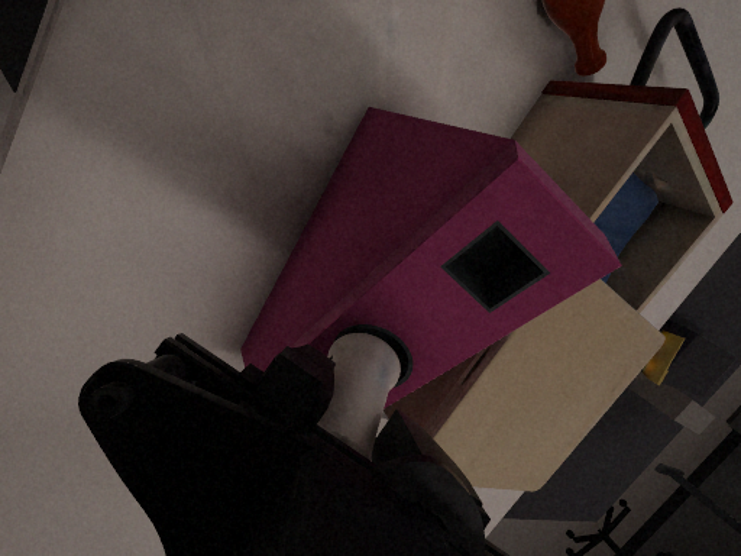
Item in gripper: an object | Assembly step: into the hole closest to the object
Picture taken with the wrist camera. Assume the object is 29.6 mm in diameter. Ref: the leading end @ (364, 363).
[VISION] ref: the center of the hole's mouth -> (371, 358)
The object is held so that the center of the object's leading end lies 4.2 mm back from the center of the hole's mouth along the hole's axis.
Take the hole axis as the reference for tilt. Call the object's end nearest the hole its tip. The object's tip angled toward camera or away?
away
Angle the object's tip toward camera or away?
toward
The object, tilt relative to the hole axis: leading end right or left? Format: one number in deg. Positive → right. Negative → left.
-1
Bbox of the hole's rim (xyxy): [336, 328, 408, 385]
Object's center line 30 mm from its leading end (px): (342, 418)
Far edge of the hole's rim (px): (362, 381)
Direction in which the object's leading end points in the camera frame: [0.22, -0.42, 0.88]
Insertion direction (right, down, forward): [0.27, -0.49, 0.83]
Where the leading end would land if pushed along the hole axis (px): (367, 356)
